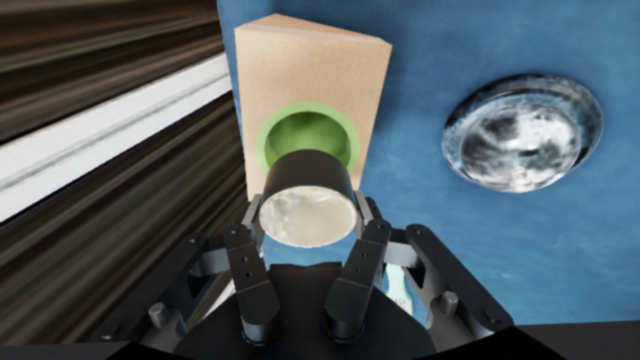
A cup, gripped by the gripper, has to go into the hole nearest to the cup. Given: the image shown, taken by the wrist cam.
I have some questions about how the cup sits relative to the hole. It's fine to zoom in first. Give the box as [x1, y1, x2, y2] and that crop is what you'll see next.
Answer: [180, 90, 370, 280]
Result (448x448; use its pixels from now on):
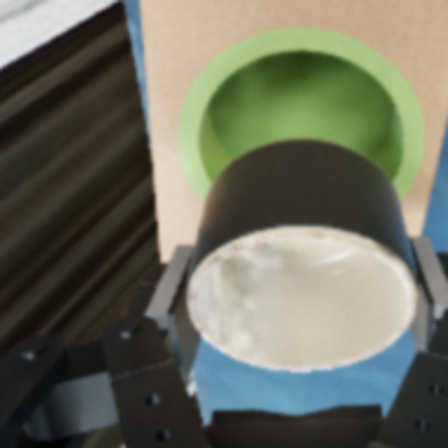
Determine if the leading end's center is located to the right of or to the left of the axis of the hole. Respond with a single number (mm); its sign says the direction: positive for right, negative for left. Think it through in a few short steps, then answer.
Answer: Leading end at (303, 198), hole at (302, 149)
Gap along the axis ≈ 6.9 mm
Pushed straight in, it lands at (303, 185)
Its miss has a component of 0.7 px right
Scale that way ≈ 3.29 px/mm
Offset = 0.7 / 3.29 = 0.2 mm
Answer: 0.2
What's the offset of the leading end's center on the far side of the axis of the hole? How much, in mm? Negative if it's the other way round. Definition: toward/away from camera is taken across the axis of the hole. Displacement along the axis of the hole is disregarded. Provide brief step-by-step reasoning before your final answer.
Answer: Leading end at (303, 198), hole at (302, 149)
Gap along the axis ≈ 6.9 mm
Pushed straight in, it lands at (303, 185)
Its miss has a component of 36.4 px to the far side
Scale that way ≈ 2.81 px/mm
Offset = 36.4 / 2.81 = 13.0 mm
Answer: 13.0
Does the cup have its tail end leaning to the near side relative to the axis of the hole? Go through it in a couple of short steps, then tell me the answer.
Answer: Leading end at (303, 198)
30 mm back along its center line: (303, 275)
If it were straight, that would be at (303, 262)
The difference has a component of 13.2 px to the far side
At about 2.88 px/mm, that's 13.2 / 2.88 = 4.6 mm
Its tail end leans asin(4.6 / 30) = 9° that way, so its leading end points to the near side
Answer: No
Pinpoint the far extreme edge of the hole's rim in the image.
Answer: (302, 230)
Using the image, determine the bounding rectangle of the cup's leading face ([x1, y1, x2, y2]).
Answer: [221, 133, 383, 251]
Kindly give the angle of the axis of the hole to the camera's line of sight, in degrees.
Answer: 30°
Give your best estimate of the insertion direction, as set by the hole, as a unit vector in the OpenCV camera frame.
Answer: [-0.04, -0.58, 0.81]
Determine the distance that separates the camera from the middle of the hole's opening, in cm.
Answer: 18.2 cm
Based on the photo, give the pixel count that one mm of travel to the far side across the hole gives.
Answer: 2.9
